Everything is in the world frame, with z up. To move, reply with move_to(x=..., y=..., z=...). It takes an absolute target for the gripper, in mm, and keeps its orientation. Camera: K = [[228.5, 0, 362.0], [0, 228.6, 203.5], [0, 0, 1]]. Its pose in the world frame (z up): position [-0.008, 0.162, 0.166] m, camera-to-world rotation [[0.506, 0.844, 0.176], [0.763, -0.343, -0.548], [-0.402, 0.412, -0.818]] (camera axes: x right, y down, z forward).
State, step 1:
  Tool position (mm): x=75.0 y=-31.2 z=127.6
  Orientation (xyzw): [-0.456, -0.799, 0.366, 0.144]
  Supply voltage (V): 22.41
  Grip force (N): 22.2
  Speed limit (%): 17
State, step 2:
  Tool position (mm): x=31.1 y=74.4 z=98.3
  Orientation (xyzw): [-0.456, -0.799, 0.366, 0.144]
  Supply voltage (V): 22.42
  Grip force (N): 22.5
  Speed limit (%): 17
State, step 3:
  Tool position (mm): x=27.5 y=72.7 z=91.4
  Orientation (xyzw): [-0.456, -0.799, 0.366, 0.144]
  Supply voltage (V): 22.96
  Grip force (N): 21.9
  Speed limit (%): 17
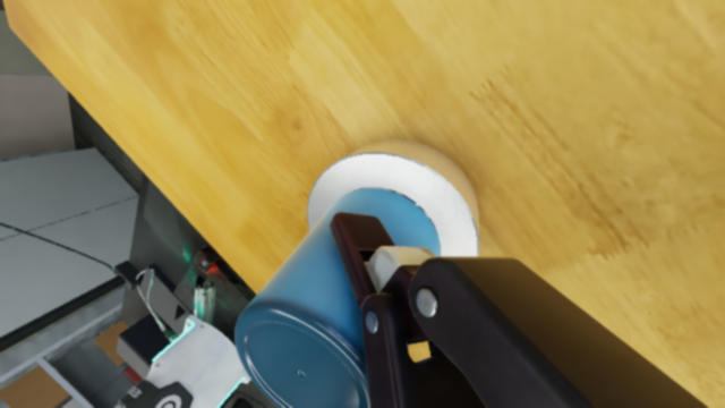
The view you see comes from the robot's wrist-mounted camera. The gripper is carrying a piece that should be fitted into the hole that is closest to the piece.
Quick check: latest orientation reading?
[-0.456, -0.799, 0.366, 0.144]

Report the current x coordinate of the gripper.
27.5

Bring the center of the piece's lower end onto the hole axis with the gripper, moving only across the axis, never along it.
move_to(x=30.4, y=67.9, z=91.4)

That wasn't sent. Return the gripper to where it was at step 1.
move_to(x=75.0, y=-31.2, z=127.6)

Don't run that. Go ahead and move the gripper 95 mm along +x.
move_to(x=122.5, y=72.7, z=91.4)
